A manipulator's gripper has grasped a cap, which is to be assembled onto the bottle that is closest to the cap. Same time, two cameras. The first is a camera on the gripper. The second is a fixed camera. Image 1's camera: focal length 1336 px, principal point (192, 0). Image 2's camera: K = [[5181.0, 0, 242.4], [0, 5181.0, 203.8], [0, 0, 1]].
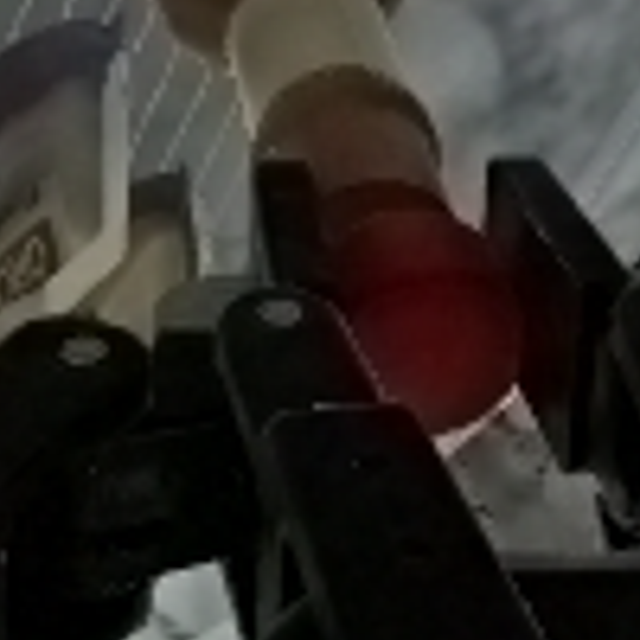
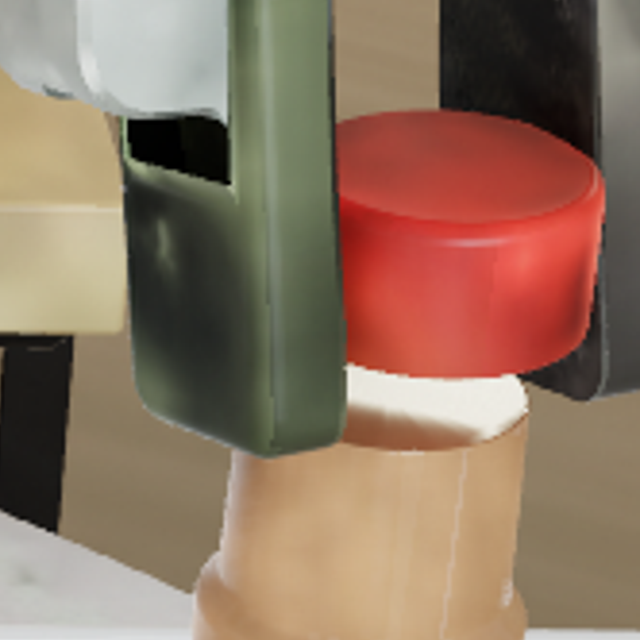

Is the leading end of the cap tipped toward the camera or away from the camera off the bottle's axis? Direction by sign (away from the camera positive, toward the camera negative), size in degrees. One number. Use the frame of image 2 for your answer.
-0.1
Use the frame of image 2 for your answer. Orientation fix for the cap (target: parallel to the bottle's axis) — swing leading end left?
yes
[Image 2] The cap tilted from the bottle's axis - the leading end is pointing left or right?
right
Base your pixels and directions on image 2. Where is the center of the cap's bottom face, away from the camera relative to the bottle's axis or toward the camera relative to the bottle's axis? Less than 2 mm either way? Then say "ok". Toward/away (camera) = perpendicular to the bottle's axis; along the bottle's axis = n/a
ok
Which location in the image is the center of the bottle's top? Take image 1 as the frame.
(372, 252)
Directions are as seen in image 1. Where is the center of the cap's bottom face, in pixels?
(402, 293)
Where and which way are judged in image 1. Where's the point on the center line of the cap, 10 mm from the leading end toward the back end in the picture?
(417, 348)
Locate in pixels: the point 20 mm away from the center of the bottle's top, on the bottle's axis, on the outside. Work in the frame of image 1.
(404, 365)
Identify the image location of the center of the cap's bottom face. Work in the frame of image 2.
(431, 313)
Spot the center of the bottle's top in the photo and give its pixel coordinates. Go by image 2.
(385, 387)
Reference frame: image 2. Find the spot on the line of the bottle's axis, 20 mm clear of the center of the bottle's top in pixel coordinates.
(411, 149)
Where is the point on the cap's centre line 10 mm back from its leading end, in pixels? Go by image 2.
(438, 193)
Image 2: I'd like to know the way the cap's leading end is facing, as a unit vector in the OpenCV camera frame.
[-0.04, 0.92, 0.38]
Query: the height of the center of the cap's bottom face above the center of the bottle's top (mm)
6.4
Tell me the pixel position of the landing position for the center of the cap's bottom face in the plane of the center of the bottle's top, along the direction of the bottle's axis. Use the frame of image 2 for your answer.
(423, 388)
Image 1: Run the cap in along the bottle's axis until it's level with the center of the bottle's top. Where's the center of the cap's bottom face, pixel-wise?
(392, 259)
